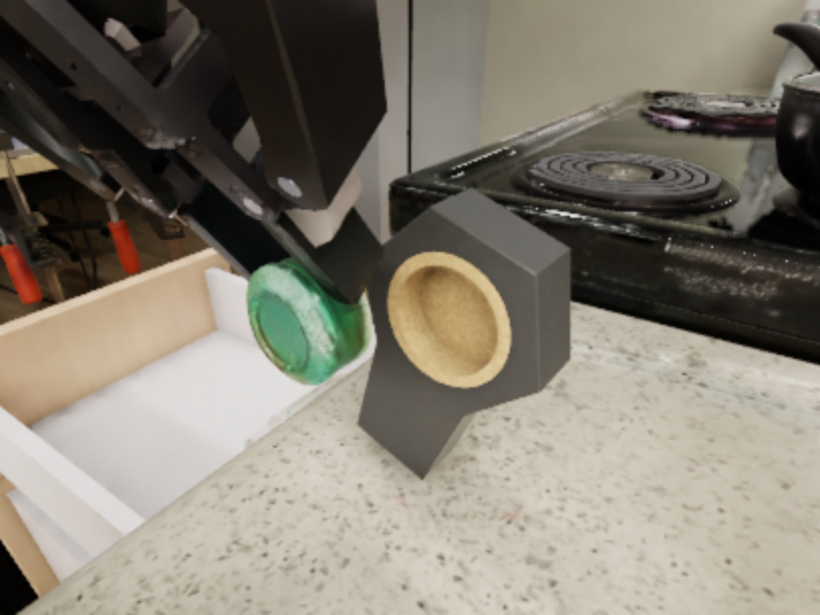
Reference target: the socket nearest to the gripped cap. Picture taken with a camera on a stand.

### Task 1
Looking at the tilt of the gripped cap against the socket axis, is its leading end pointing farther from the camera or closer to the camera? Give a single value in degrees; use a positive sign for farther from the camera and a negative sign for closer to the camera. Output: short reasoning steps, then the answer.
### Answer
Leading end at (330, 307)
20 mm back along its center line: (285, 330)
If it were straight, that would be at (285, 330)
The difference has a component of 0.5 px farther from the camera
At about 1.79 px/mm, that's 0.5 / 1.79 = 0.3 mm
Its back end leans asin(0.3 / 20) = 1° that way, so its leading end points closer to the camera
Answer: -1

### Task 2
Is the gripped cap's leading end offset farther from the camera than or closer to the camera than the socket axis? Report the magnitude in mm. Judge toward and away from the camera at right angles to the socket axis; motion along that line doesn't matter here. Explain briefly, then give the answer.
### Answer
Leading end at (330, 307), socket at (444, 323)
Gap along the axis ≈ 26.6 mm
Pushed straight in, it lands at (379, 280)
Its miss has a component of 33.5 px farther from the camera
Scale that way ≈ 2.03 px/mm
Offset = 33.5 / 2.03 = 16.5 mm
Answer: Farther, 16.5 mm

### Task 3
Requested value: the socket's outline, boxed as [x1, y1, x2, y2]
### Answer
[397, 265, 497, 376]

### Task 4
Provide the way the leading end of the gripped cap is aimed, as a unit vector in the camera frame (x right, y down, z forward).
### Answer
[0.63, -0.45, 0.64]

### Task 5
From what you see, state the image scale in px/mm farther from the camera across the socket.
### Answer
2.2

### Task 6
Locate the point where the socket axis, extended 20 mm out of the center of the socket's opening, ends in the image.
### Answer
(411, 347)

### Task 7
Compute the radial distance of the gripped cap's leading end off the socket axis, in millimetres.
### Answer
30.2 mm
